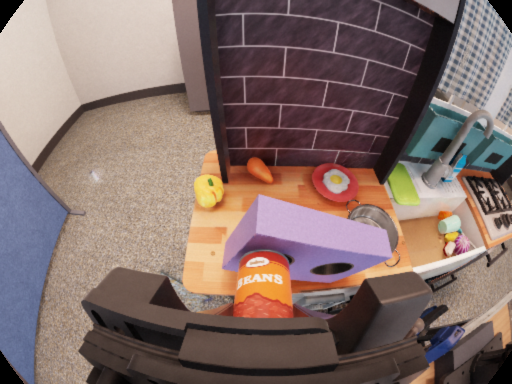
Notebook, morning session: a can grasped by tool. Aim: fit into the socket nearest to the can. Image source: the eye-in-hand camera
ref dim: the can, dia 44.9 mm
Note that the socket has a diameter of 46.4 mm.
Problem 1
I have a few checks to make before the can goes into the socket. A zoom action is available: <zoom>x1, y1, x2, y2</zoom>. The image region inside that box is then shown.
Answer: <zoom>170, 220, 300, 350</zoom>
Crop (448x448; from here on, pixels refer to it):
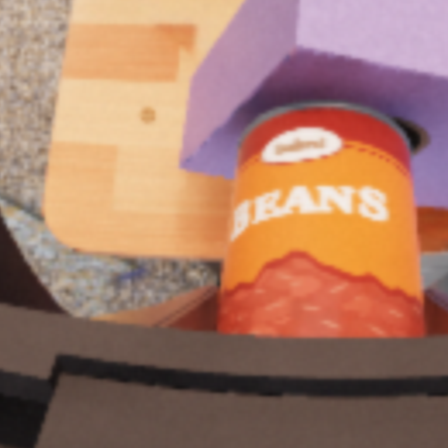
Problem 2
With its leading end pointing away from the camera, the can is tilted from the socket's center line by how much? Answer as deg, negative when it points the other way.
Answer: 23
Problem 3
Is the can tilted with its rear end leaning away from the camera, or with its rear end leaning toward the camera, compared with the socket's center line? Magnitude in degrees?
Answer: 23° toward
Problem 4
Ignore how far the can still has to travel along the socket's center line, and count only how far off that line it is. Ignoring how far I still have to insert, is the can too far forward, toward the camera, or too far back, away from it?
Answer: It's too far forward.
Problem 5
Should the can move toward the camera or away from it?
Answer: away
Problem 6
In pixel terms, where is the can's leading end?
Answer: (324, 157)
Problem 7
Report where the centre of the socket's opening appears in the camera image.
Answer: (338, 140)
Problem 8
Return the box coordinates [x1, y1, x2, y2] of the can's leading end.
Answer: [236, 98, 411, 207]
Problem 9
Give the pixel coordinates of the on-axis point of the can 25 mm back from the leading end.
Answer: (322, 237)
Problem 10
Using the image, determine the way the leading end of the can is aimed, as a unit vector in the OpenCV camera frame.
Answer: [0.04, -0.50, 0.86]
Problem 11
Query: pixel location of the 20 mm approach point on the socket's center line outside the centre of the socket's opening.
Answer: (335, 209)
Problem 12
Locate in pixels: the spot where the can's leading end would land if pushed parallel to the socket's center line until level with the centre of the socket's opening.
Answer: (325, 122)
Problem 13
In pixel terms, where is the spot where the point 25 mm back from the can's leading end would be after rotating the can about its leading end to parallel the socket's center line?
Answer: (318, 251)
